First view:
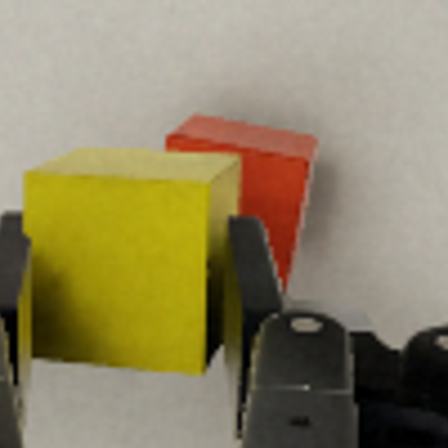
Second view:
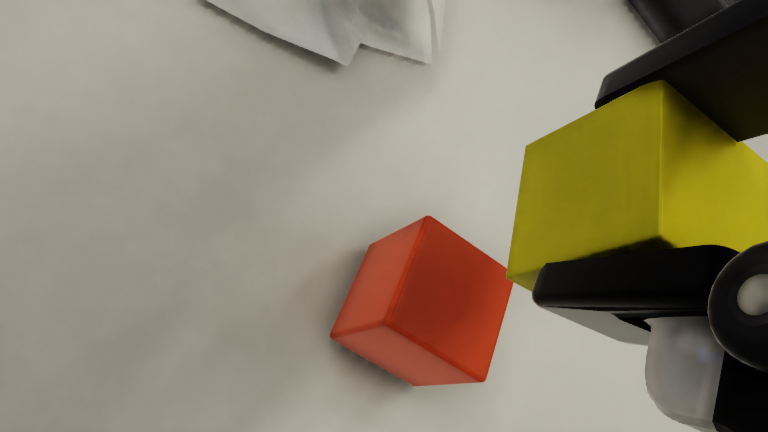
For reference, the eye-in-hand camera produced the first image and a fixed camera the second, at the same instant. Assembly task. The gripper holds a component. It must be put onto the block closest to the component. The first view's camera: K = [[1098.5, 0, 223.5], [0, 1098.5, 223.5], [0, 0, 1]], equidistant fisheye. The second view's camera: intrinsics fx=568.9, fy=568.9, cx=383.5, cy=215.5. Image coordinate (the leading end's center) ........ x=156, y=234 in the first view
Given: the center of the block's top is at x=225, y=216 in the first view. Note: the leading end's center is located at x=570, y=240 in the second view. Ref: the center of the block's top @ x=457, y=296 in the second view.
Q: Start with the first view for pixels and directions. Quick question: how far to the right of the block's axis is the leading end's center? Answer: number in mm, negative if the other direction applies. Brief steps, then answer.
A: Leading end at x=156, y=234, block at x=225, y=216
Gap along the axis ≈ 30.4 mm
Pushed straight on, it lands at x=189, y=198
Its miss has a component of 35.3 px left
Scale that way ≈ 4.82 px/mm
Offset = 35.3 / 4.82 = 7.3 mm
Answer: -7.3
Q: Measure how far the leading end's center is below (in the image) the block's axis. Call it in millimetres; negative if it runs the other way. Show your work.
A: Leading end at x=156, y=234, block at x=225, y=216
Gap along the axis ≈ 30.4 mm
Pushed straight on, it lands at x=189, y=198
Its miss has a component of 16.7 px toward the top of the picture
Scale that way ≈ 4.78 px/mm
Offset = 16.7 / 4.78 = 3.5 mm
Answer: -3.5
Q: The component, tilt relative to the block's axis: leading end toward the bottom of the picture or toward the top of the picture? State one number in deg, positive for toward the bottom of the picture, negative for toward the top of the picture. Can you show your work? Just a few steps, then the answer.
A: Leading end at x=156, y=234
20 mm back along its center line: x=128, y=259
If it were straight, that would be at x=129, y=264
The difference has a component of 4.2 px toward the top of the picture
At about 5.99 px/mm, that's 4.2 / 5.99 = 0.7 mm
Its tail end leans asin(0.7 / 20) = 2° that way, so its leading end points toward the bottom of the picture
Answer: +2
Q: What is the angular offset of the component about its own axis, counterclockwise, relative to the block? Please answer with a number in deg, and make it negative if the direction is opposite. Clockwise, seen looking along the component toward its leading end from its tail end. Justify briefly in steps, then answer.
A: Across its leading end, its midline runs from x=155, y=315 to x=158, y=150
Matched to the block, that would run from x=144, y=313 to x=170, y=151
So it's rolled about 8° counterclockwise
Answer: +8
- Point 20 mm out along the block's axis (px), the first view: x=207, y=240
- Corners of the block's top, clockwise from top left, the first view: x=165, y=132, x=310, y=160, x=283, y=299, x=144, y=269
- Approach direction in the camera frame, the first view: [0.16, -0.23, 0.96]
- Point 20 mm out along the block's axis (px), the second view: x=516, y=279
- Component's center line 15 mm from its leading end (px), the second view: x=637, y=220
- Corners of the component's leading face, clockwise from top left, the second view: x=524, y=144, x=623, y=210, x=616, y=337, x=503, y=278
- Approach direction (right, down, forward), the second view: [-0.50, 0.29, 0.82]
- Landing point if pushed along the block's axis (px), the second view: x=473, y=272
